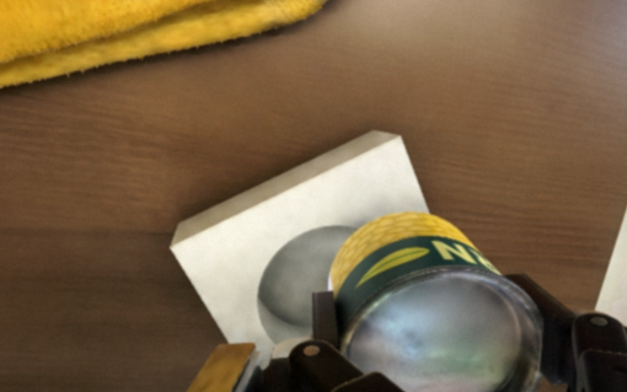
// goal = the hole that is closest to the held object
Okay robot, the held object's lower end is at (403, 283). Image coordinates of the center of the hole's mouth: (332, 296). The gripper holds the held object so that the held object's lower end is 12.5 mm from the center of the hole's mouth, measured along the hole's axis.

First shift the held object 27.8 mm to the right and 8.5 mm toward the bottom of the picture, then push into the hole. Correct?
No. That move goes the wrong way. Tilt the held object's back end 9° to the right and 4° toward the top of the picture, pivoting on its leading end. Move the held object 27.8 mm to the left and 8.5 mm toward the bottom of the picture. Then push it straight in.
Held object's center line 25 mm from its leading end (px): (418, 314)
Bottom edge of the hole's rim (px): (332, 361)
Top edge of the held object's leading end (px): (407, 211)
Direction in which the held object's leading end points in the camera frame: [-0.09, -0.34, 0.94]
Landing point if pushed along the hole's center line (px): (393, 272)
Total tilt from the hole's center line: 10°
